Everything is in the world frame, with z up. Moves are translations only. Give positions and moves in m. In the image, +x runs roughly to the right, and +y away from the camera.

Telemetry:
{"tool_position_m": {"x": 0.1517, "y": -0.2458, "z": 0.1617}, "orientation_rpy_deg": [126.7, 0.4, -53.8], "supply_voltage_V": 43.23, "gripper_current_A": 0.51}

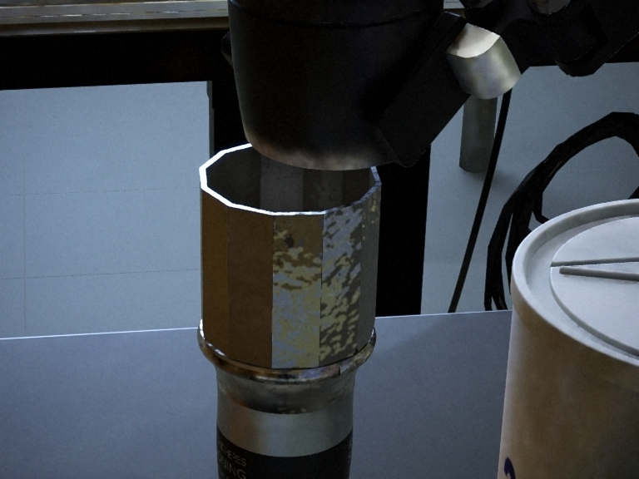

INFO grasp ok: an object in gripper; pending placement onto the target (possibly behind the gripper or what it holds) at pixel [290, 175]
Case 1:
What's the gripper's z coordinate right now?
0.1617

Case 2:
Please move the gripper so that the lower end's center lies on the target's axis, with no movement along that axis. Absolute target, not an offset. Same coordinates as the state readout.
{"x": 0.1384, "y": -0.2584, "z": 0.1617}

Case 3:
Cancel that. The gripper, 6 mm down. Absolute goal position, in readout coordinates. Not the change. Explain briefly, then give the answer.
Now at {"x": 0.1517, "y": -0.2458, "z": 0.1617}
Move by {"x": 0.0000, "y": 0.0000, "z": -0.0060}
x: 0.1517 + 0.0000 = 0.1517
y: -0.2458 + 0.0000 = -0.2458
z: 0.1617 - 0.0060 = 0.1557
Answer: {"x": 0.1517, "y": -0.2458, "z": 0.1557}
